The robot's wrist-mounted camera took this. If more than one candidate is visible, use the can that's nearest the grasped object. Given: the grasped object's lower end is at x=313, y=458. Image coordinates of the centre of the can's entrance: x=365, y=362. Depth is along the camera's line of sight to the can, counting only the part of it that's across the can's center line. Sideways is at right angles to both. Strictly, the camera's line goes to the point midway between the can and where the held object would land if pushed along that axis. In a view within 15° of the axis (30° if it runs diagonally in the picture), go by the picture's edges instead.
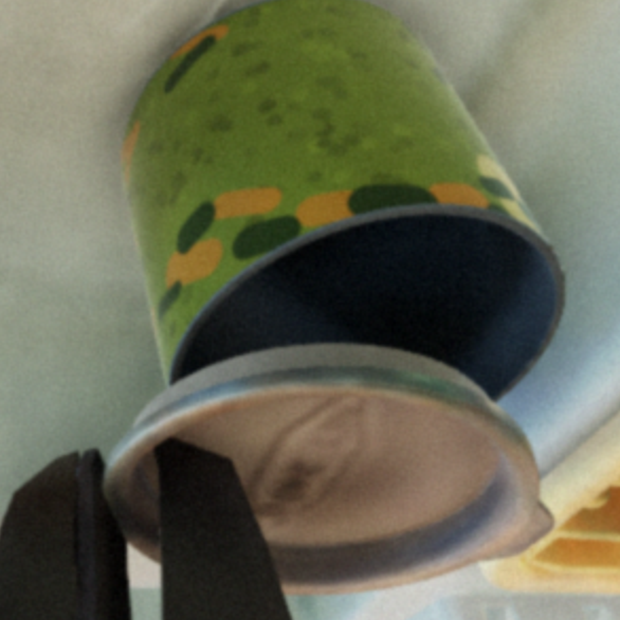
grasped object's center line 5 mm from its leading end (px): x=315, y=485
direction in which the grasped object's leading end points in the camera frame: [0.04, -0.81, 0.59]
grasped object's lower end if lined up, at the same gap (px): x=385, y=414
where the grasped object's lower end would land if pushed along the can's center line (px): x=296, y=406

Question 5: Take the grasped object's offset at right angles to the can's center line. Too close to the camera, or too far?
Too far.

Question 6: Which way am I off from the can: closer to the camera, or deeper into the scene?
Deeper into the scene.

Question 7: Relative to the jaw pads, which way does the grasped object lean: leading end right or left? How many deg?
right, 5.1°

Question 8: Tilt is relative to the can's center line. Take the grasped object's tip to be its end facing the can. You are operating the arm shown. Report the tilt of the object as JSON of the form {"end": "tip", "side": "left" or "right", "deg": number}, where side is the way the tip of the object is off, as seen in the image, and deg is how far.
{"end": "tip", "side": "right", "deg": 11.2}
